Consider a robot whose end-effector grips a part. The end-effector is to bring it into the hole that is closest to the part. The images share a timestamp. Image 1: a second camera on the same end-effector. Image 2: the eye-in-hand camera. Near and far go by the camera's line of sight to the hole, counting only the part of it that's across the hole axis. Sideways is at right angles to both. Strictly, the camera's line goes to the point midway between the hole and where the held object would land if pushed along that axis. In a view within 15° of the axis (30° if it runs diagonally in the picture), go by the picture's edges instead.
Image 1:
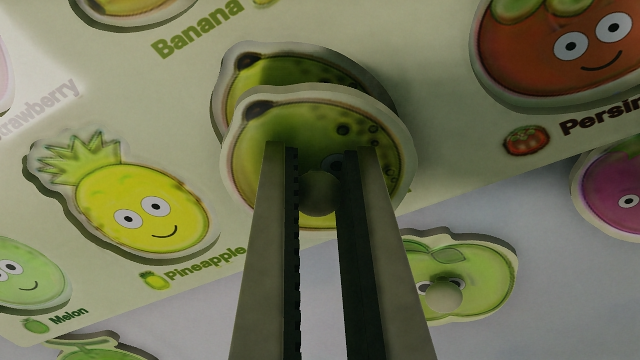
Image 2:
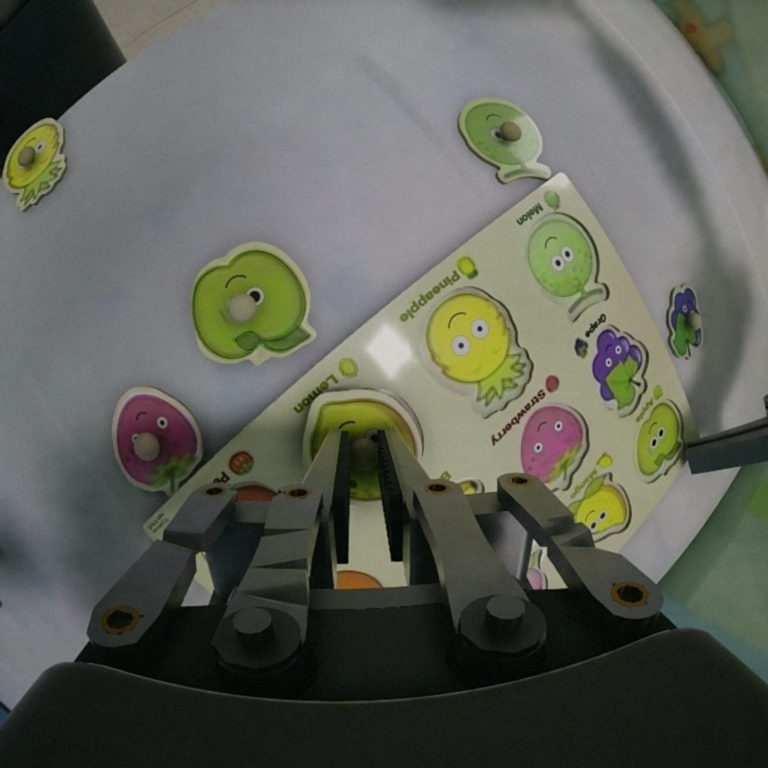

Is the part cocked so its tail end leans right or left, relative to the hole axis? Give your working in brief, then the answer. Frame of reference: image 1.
Leading end at (317, 165)
10 mm back along its center line: (318, 192)
If it were straight, that would be at (313, 192)
The difference has a component of 4.6 px right
At about 4.07 px/mm, that's 4.6 / 4.07 = 1.1 mm
Its tail end leans asin(1.1 / 10) = 6° that way, so its leading end points left
So: Right
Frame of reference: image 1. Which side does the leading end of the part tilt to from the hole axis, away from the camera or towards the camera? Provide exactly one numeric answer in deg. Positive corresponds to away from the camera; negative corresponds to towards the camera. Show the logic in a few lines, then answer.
Leading end at (317, 165)
10 mm back along its center line: (318, 192)
If it were straight, that would be at (313, 192)
The difference has a component of 0.8 px towards the camera
At about 2.85 px/mm, that's 0.8 / 2.85 = 0.3 mm
Its tail end leans asin(0.3 / 10) = 2° that way, so its leading end points away from the camera
So: 2
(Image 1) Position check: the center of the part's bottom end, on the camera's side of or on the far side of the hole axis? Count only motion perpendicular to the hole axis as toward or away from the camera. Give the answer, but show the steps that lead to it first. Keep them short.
Image 1: leading end at (317, 165), hole at (302, 125)
Image 2: leading end at (362, 448), hole at (370, 445)
Let g be the gap along the axis, d the offset away from image 1's camera, and s the offset to the right in image 1
s ≈ 5.2 mm
In image 1 it looks 9.4 mm out along the axis: 0.63 g + 0.77 d - 0.02 s = 9.4
In image 2 it looks -0.7 mm out along the axis: 0.28 g - 0.82 d - 0.49 s = -0.7
Solving: g = 12.6 mm, d = 2.0 mm
So: Far side
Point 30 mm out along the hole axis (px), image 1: (289, 206)
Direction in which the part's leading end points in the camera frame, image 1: [-0.03, -0.69, 0.73]
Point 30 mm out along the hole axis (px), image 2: (382, 464)
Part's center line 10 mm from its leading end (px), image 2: (363, 455)
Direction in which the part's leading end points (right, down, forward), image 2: [-0.08, -0.11, 0.99]
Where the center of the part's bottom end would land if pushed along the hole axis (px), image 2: (359, 441)
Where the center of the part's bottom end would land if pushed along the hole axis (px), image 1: (320, 134)
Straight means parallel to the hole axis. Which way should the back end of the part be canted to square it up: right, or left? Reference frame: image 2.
It should be canted right.
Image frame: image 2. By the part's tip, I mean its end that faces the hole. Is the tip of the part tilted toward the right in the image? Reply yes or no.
yes
